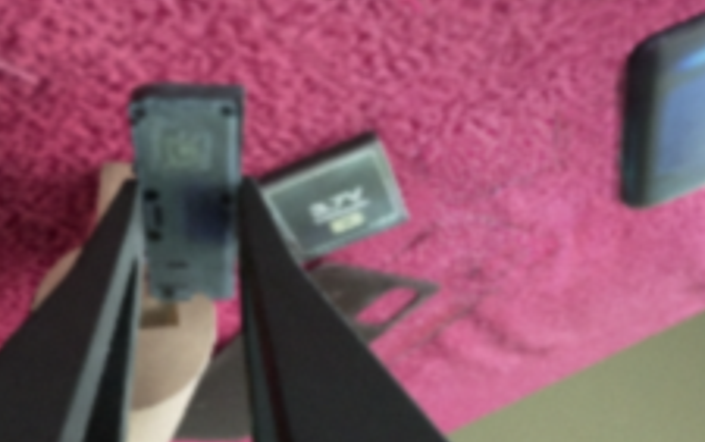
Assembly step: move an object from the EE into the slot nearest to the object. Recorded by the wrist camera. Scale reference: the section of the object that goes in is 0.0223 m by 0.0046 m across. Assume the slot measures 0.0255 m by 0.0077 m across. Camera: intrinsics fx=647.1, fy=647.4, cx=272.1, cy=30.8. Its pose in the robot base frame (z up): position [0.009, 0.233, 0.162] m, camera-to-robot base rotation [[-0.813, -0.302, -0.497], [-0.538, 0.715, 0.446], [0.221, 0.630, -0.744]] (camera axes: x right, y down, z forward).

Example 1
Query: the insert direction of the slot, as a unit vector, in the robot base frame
[-0.28, 0.96, 0.00]

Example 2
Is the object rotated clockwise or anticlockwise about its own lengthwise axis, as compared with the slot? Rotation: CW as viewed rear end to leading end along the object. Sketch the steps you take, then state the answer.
Across its leading end, its midline runs from (155, 293) to (230, 295)
Matched to the slot, that would run from (155, 301) to (229, 288)
So it's rolled about 14° clockwise
Final answer: Clockwise

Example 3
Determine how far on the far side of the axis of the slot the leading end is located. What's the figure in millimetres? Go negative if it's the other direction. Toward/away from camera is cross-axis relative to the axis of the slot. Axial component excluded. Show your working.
Leading end at (192, 294), slot at (126, 314)
Gap along the axis ≈ 7.4 mm
Pushed straight in, it lands at (186, 310)
Its miss has a component of 23.4 px further from the camera
Scale that way ≈ 3.84 px/mm
Offset = 23.4 / 3.84 = 6.1 mm
Final answer: +6.1

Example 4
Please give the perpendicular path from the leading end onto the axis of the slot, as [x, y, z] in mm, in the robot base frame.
[14.4, 4.2, 0.1]

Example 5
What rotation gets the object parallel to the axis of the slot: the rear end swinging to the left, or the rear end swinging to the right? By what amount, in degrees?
14 deg right

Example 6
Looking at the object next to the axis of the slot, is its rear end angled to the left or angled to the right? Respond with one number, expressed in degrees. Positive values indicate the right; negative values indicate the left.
-14

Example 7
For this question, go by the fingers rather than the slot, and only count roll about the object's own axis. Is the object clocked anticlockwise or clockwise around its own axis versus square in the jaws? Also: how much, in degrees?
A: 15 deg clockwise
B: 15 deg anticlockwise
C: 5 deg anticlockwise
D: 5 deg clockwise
D

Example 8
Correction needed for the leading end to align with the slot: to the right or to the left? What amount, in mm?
13.7 mm left

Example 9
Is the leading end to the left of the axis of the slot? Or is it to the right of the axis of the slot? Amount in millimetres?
13.7 mm right

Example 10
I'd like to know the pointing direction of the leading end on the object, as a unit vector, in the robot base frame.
[-0.50, 0.87, 0.07]

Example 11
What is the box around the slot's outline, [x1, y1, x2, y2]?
[72, 297, 178, 333]

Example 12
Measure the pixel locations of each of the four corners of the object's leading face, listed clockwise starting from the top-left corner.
(156, 285), (230, 287), (229, 304), (154, 302)

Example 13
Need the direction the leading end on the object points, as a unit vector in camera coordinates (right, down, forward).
[-0.05, 0.82, 0.58]

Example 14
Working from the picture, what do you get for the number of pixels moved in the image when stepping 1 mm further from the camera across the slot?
4.0

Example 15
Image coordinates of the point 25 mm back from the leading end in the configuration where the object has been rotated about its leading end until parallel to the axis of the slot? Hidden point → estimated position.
(217, 234)
